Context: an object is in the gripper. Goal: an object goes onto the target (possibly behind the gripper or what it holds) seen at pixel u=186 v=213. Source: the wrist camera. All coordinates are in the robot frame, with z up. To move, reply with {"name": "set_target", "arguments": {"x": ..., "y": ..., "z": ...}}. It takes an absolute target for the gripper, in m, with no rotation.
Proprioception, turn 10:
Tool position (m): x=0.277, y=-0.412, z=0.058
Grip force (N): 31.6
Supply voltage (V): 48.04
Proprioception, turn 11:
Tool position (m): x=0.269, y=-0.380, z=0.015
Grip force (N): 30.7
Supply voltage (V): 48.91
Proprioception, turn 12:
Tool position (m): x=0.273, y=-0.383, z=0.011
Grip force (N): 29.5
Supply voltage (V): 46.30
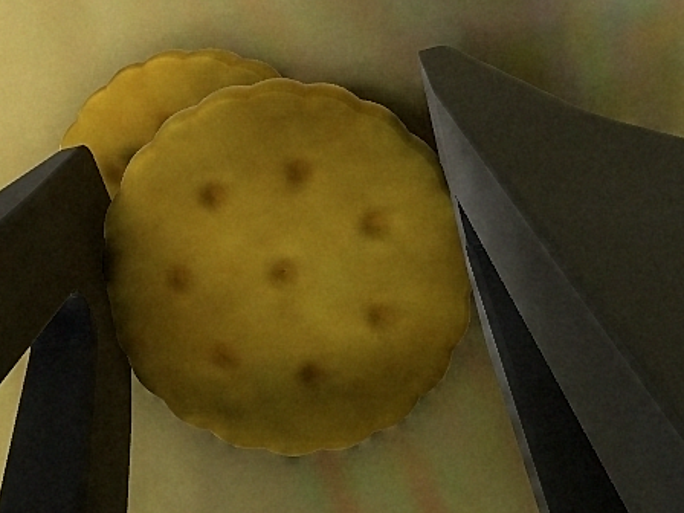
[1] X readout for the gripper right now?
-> 0.273
